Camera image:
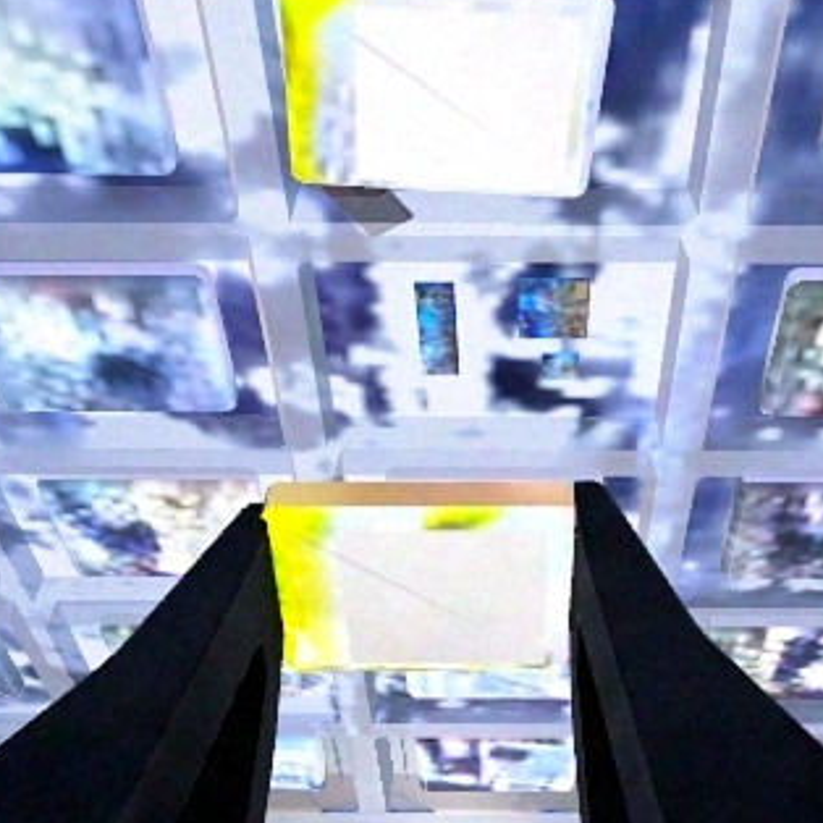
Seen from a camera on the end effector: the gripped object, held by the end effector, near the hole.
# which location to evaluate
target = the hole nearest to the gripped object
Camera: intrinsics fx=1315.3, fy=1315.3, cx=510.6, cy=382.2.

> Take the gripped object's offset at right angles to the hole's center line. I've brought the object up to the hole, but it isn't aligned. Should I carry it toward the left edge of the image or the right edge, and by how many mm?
The right edge, 7.3 mm

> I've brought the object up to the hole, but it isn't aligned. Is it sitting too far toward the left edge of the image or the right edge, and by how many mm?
The left edge, 7.3 mm

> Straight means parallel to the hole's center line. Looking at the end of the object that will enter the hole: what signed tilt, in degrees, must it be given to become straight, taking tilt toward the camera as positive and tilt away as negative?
9°

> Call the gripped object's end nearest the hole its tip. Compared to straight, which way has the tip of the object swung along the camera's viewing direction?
Away from the camera

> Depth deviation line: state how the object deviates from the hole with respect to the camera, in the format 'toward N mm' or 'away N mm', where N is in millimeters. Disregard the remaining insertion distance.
toward 4.4 mm
